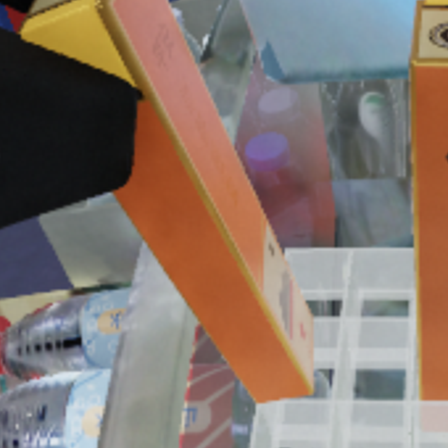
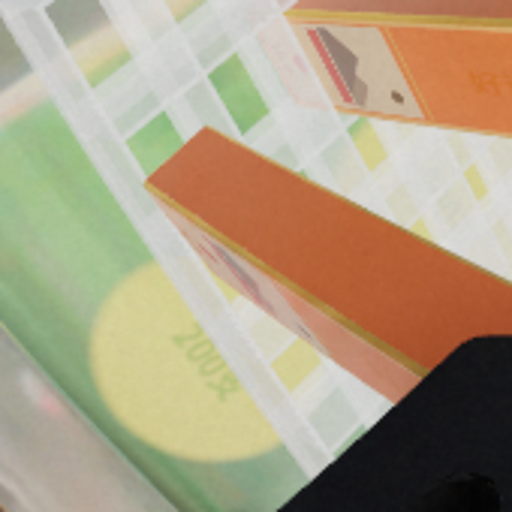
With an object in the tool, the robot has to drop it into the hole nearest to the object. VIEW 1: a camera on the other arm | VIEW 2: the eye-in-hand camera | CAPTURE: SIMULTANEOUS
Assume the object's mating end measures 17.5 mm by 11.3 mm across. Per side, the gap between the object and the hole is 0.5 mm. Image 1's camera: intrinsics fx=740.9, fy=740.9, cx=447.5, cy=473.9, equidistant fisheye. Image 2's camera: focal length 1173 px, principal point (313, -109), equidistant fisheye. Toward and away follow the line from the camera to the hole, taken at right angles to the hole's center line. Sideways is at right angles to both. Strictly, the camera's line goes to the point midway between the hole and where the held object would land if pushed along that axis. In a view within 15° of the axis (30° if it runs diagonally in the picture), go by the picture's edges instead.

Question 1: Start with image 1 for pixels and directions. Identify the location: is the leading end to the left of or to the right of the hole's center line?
left

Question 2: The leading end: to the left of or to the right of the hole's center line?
left

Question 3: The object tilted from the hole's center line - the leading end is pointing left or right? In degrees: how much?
right, 8 degrees

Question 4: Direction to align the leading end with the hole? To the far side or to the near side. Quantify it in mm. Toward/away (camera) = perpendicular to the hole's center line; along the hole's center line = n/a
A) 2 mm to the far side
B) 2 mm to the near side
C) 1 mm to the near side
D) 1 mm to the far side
A

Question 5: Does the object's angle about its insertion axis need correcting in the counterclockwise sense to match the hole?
No.

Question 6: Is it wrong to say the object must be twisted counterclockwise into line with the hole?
Yes

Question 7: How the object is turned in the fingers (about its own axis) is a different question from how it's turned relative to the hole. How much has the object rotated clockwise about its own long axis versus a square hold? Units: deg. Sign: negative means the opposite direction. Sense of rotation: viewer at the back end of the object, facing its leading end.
-1

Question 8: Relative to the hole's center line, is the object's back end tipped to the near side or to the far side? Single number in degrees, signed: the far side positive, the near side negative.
-2

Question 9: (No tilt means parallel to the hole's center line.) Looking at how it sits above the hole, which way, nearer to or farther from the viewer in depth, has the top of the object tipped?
Toward the viewer
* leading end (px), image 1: (285, 360)
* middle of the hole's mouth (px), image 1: (301, 358)
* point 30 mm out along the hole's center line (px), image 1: (274, 247)
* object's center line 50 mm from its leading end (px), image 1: (177, 168)
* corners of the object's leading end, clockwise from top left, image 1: (258, 327), (313, 316), (315, 396), (256, 406)
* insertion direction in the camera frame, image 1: [-0.01, 0.46, 0.89]
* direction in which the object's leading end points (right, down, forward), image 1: [0.11, 0.39, 0.91]
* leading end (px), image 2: (210, 200)
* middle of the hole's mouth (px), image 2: (200, 168)
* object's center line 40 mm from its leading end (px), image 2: (403, 322)
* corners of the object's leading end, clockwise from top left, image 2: (138, 182), (206, 120), (277, 215), (214, 275)
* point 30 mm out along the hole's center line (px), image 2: (348, 209)
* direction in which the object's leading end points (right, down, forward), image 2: [-0.53, -0.08, 0.84]
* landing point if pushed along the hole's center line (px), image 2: (197, 195)
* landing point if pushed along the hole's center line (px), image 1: (288, 369)
